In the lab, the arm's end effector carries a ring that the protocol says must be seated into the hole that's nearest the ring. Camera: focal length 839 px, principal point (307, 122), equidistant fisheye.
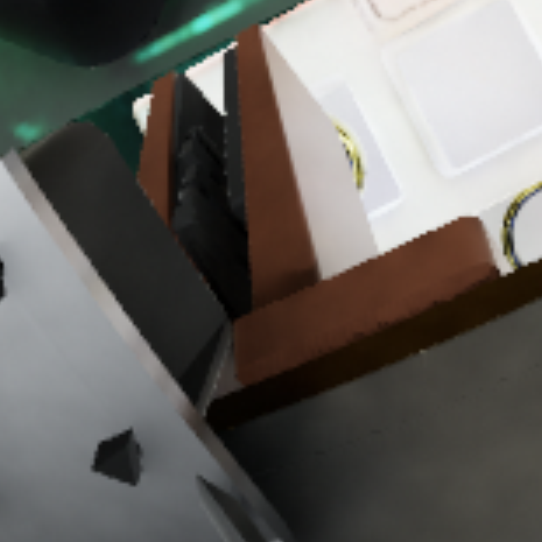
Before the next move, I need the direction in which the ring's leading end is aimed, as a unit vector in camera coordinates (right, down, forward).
[0.20, -0.13, 0.97]
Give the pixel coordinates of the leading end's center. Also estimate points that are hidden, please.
(305, 168)
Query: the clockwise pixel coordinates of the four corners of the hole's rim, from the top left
(223, 136), (340, 71), (405, 199), (283, 259)
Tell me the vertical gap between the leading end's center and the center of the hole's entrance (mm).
7.1
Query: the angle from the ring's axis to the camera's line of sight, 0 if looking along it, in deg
16
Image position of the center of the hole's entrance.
(311, 166)
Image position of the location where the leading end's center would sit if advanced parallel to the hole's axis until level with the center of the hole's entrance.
(315, 166)
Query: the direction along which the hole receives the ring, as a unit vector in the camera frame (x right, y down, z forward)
[0.27, 0.00, 0.96]
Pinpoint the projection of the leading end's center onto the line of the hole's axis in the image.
(301, 168)
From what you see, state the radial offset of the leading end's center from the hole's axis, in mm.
0.9
